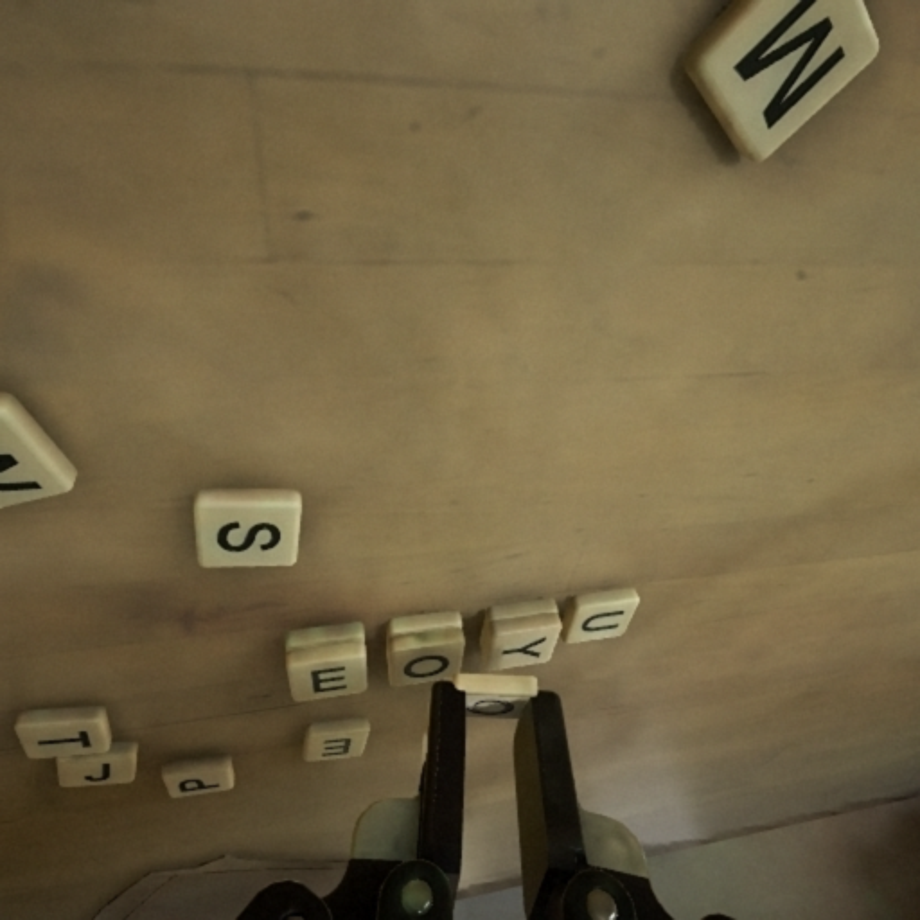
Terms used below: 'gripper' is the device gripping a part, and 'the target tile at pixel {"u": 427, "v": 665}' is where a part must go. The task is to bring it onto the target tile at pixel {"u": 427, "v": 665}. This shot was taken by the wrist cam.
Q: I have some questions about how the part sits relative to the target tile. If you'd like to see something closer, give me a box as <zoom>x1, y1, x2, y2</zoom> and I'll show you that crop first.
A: <zoom>330, 560, 600, 830</zoom>
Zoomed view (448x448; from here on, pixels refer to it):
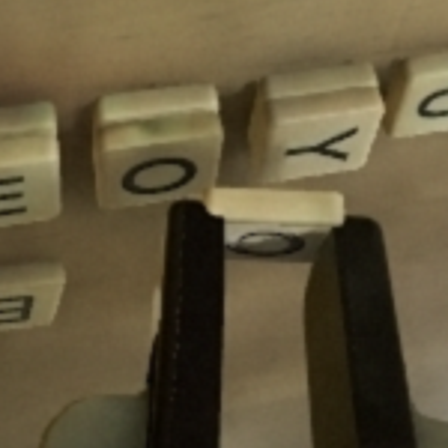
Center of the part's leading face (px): [266, 211]
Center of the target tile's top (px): [160, 175]
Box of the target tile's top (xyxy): [98, 134, 226, 213]
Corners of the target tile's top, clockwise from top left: [98, 152], [226, 134], [215, 195], [98, 213]
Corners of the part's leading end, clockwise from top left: [202, 185], [345, 191], [323, 234], [195, 229]
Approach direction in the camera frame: [-0.20, -0.68, 0.70]
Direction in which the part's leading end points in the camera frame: [0.02, -0.79, 0.61]
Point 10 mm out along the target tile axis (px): [171, 237]
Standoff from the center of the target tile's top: 0.0135 m
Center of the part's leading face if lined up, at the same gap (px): [175, 260]
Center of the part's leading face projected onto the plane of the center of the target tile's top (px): [245, 126]
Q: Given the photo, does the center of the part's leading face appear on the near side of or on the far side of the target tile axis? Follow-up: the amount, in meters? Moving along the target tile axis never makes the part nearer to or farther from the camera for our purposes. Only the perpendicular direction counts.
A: Near side, 0.0087 m
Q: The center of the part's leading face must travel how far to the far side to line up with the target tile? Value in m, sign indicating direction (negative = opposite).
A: 0.0087
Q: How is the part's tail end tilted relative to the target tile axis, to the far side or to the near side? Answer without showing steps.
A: Far side
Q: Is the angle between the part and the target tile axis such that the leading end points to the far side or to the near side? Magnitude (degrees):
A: Near side, 7 degrees
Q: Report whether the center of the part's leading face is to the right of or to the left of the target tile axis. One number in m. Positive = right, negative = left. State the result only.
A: 0.0141
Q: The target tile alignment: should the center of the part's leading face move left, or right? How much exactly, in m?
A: Left, 0.0141 m
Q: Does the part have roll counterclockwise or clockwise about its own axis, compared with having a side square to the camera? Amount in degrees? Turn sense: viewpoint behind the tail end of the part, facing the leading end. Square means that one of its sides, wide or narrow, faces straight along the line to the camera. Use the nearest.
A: Clockwise, 6 degrees
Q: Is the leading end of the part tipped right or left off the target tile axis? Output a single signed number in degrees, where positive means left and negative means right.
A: -13
